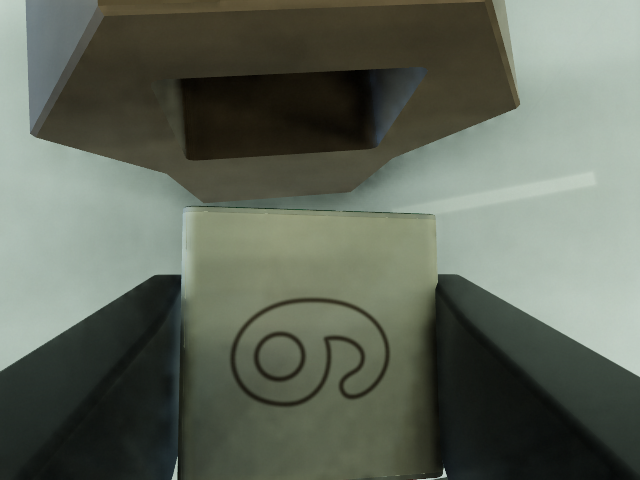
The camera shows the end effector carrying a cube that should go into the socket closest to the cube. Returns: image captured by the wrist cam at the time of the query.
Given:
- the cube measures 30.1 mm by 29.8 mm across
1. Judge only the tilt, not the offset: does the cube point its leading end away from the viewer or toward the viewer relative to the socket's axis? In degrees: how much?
Toward, 1 degree
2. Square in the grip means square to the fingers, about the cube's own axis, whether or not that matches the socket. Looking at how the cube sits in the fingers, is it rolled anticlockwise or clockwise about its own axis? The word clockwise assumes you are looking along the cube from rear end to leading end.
Clockwise
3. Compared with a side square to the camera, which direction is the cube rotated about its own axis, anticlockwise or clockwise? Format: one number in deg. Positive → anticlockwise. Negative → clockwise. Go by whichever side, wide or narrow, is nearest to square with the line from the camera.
-10
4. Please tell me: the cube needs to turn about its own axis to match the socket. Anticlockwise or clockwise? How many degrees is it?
Anticlockwise, 7 degrees
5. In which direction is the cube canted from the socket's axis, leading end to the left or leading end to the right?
Right
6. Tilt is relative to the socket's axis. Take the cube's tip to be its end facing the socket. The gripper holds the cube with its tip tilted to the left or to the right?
The tip is tilted to the right.
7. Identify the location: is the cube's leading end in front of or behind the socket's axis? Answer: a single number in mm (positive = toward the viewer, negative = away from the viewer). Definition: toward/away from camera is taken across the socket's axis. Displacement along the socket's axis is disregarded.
0.1
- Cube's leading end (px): (294, 227)
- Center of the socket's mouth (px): (287, 122)
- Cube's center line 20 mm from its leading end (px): (294, 374)
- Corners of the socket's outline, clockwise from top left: (147, 80), (431, 65), (375, 148), (187, 161)
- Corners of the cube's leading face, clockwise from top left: (182, 204), (440, 213), (364, 242), (185, 238)
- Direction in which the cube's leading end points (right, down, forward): [-0.01, -0.99, 0.12]
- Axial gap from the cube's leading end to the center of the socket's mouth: 15.3 mm
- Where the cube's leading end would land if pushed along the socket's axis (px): (284, 122)
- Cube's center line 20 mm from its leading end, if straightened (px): (308, 373)
